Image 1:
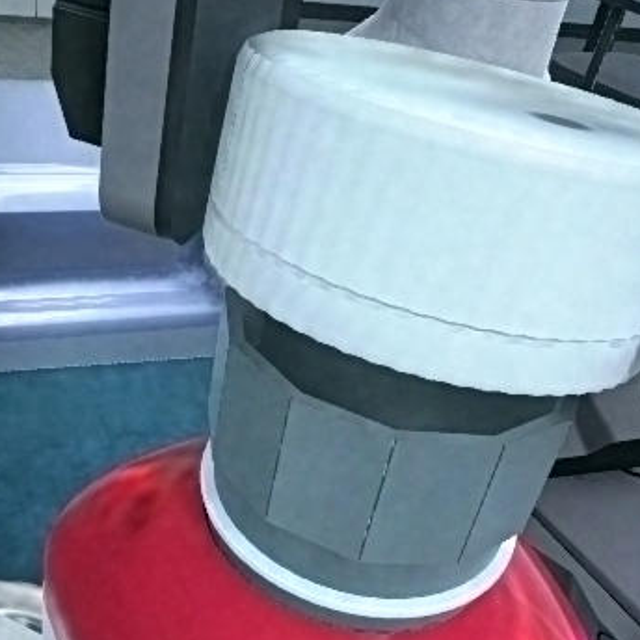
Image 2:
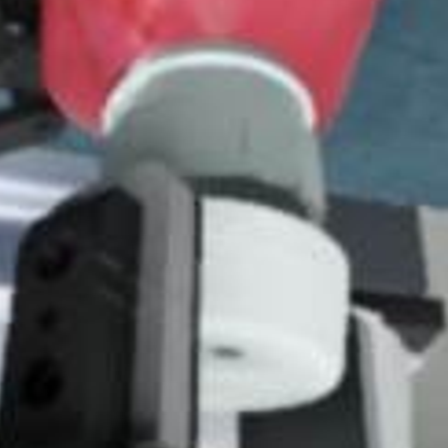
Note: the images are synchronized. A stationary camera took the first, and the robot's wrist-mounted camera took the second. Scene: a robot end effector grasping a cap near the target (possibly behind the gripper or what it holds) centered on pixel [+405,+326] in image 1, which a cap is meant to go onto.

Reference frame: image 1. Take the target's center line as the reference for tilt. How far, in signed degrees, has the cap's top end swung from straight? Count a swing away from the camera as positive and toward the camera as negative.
+8°
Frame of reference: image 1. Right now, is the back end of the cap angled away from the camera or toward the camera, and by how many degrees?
Away from the camera, 8 degrees
